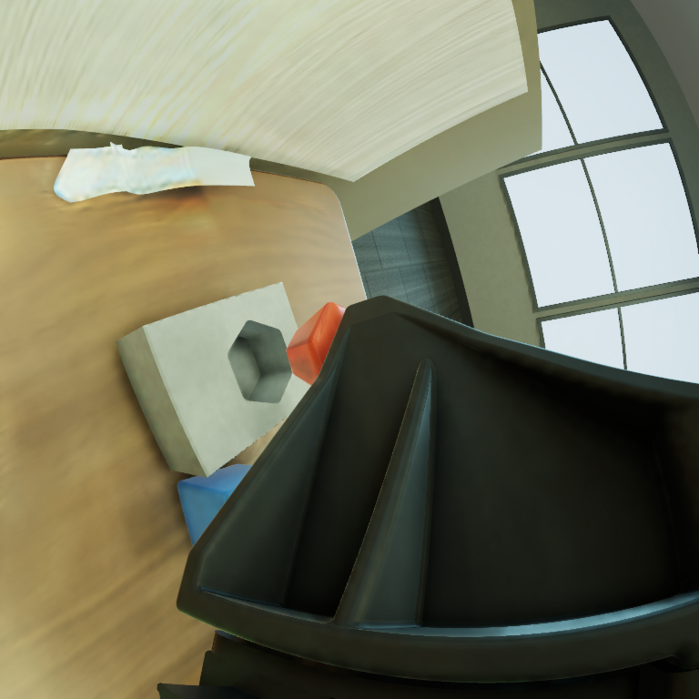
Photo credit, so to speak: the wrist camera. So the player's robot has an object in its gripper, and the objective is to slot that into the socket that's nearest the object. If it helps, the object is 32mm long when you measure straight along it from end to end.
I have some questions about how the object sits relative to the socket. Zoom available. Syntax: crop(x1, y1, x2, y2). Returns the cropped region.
crop(170, 290, 360, 480)
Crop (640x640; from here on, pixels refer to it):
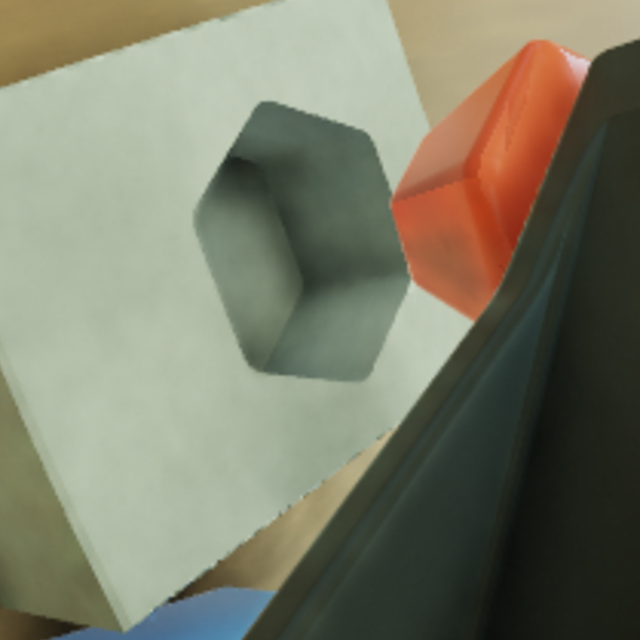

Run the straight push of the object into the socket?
Not yet. Swing the object's tail end 5° up in the image, pivoting on its leading end. Shift the object 2.5 mm away from the camera. Then guide it straight in.

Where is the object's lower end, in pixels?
[444, 217]

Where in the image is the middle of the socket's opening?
[313, 244]

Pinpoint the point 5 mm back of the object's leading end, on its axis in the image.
[487, 213]

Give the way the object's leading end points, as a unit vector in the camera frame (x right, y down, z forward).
[-0.84, 0.07, 0.53]

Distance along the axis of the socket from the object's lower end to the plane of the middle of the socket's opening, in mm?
20.5 mm

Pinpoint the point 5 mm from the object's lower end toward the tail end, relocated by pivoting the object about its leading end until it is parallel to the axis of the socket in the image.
[486, 208]
